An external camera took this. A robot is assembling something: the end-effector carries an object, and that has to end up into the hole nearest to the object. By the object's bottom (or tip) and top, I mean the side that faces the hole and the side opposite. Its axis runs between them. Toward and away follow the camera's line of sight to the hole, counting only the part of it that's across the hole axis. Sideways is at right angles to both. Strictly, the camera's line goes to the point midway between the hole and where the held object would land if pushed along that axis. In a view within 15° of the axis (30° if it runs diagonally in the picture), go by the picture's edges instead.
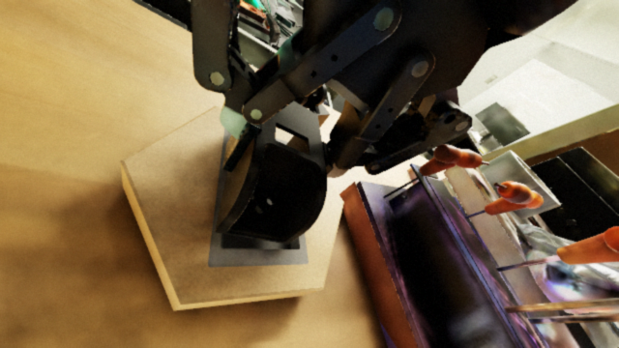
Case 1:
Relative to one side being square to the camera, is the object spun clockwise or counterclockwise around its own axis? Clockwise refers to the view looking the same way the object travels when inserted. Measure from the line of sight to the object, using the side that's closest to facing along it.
counterclockwise
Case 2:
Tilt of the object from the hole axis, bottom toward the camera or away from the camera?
toward
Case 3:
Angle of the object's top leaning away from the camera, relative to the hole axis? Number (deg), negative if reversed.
+3
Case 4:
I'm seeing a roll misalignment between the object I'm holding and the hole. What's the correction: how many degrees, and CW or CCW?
5° CCW
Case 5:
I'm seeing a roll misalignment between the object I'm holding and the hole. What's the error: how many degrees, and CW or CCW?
5° CW
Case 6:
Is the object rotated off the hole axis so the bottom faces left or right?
left
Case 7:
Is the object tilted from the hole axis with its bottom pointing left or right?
left
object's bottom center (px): (260, 180)
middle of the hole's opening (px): (263, 186)
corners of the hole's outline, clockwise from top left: (231, 132), (289, 149), (300, 249), (220, 248)
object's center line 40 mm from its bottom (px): (292, 145)
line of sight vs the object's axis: 42°
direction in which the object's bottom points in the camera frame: [-0.60, 0.52, 0.61]
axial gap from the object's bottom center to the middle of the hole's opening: 3.2 mm
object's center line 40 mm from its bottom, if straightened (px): (288, 144)
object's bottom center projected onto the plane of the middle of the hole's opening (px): (258, 183)
